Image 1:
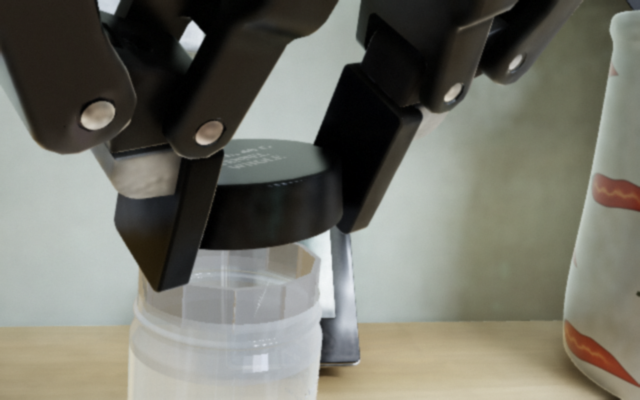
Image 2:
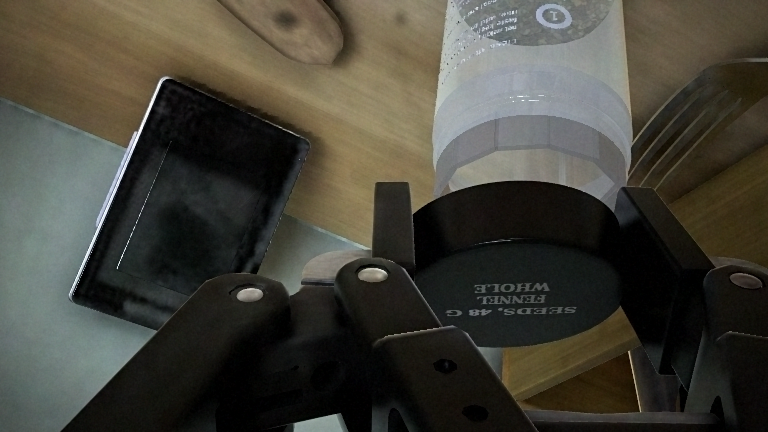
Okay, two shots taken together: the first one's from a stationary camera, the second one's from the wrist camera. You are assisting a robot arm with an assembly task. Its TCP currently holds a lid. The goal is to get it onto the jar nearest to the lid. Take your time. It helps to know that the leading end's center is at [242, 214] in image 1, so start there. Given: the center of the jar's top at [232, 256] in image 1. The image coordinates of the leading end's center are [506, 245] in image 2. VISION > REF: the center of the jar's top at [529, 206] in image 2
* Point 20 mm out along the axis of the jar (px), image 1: [237, 171]
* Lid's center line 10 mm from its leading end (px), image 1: [240, 173]
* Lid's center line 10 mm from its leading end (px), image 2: [509, 286]
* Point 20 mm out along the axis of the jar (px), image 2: [527, 285]
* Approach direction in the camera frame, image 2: [0.12, -0.81, 0.58]
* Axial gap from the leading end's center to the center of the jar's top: 9 mm
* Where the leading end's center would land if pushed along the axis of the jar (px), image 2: [507, 212]
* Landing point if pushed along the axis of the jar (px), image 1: [240, 249]

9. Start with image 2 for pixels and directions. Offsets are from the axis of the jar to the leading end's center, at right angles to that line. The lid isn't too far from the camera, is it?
Yes, it is.

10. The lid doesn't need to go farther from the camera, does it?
No, it doesn't.

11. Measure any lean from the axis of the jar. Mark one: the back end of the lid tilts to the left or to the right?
right

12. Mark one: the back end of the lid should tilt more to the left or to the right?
left

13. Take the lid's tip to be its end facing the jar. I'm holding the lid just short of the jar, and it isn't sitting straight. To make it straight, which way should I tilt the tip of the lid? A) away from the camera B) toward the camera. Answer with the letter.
A

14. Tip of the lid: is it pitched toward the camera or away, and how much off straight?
Toward, 2°

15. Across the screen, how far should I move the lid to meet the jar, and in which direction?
5 mm to the right

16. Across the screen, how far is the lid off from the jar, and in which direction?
5 mm to the left

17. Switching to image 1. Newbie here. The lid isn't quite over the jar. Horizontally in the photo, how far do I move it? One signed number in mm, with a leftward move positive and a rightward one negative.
+2 mm

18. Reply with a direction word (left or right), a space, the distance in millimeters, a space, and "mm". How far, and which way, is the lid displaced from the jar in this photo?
right 2 mm

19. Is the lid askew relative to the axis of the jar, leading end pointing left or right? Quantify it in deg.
Right, 6 degrees

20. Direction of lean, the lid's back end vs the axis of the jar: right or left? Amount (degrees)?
Left, 6 degrees

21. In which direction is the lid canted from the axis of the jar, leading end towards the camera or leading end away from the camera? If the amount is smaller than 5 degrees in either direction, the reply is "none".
none
